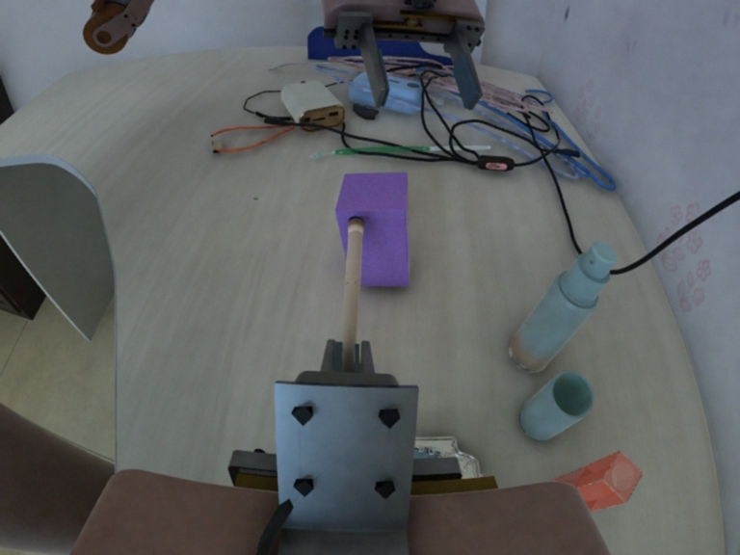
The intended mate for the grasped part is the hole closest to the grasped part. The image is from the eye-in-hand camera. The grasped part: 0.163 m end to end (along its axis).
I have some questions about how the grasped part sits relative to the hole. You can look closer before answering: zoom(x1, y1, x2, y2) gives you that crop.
zoom(310, 170, 410, 270)
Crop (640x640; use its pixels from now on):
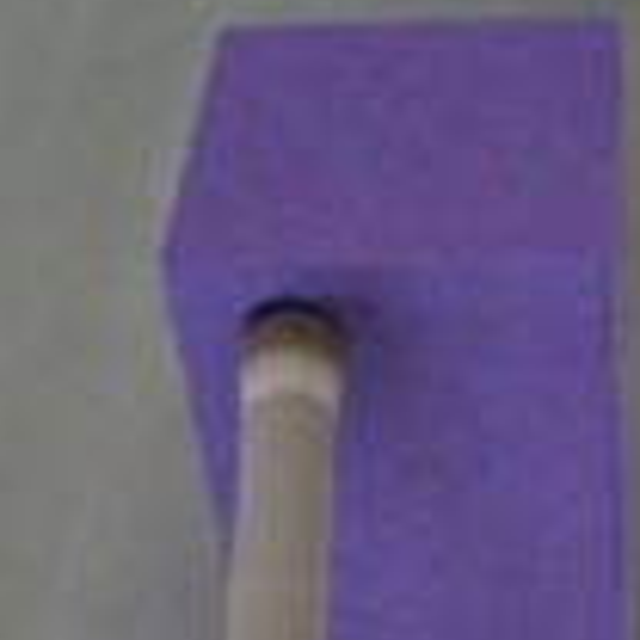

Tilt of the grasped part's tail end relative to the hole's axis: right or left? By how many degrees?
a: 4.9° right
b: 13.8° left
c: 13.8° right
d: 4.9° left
a

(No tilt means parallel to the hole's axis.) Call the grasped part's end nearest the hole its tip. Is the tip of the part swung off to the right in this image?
No.

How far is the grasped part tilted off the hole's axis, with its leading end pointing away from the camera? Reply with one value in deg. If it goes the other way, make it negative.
-2.1

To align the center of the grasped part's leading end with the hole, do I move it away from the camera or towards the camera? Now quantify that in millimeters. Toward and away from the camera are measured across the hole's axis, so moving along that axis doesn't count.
away, 6.5 mm

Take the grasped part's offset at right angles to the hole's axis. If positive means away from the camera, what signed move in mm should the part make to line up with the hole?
+6.5 mm
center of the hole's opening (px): [295, 331]
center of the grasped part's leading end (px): [295, 324]
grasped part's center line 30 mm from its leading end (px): [280, 557]
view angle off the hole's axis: 42.5°
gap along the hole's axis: 6.2 mm
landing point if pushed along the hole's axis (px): [303, 284]
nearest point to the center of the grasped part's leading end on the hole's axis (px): [288, 372]
